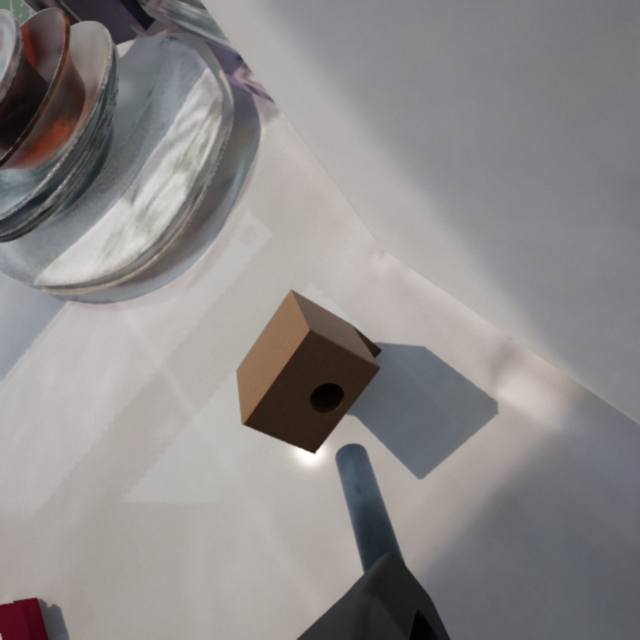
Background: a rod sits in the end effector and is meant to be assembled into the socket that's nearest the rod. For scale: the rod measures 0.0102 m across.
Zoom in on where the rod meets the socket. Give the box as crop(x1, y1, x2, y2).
crop(220, 300, 480, 560)
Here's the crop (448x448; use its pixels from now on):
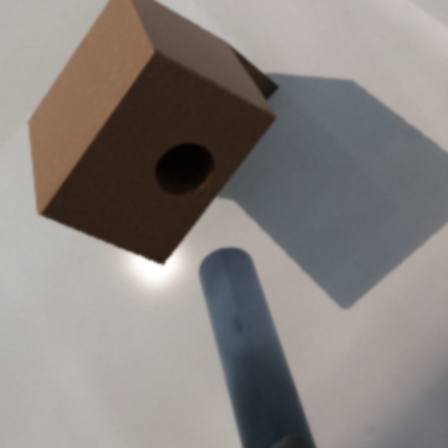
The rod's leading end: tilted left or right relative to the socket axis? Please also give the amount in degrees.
Right, 5°
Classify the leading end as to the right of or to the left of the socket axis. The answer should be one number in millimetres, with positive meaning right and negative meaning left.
0.1
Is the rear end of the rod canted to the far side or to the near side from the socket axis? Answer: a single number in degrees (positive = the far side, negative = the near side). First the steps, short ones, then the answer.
Leading end at (224, 264)
30 mm back along its center line: (269, 416)
If it were straight, that would be at (281, 401)
The difference has a component of 10.5 px to the far side
At about 4.52 px/mm, that's 10.5 / 4.52 = 2.3 mm
Its rear end leans asin(2.3 / 30) = 4° that way, so its leading end points to the near side
=> 4
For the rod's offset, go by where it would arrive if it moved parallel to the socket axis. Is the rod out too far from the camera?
Yes
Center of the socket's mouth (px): (185, 169)
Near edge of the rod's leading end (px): (216, 246)
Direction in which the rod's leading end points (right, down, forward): [-0.16, -0.49, 0.85]
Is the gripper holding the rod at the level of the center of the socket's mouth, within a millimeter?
No
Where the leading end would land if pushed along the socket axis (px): (199, 203)
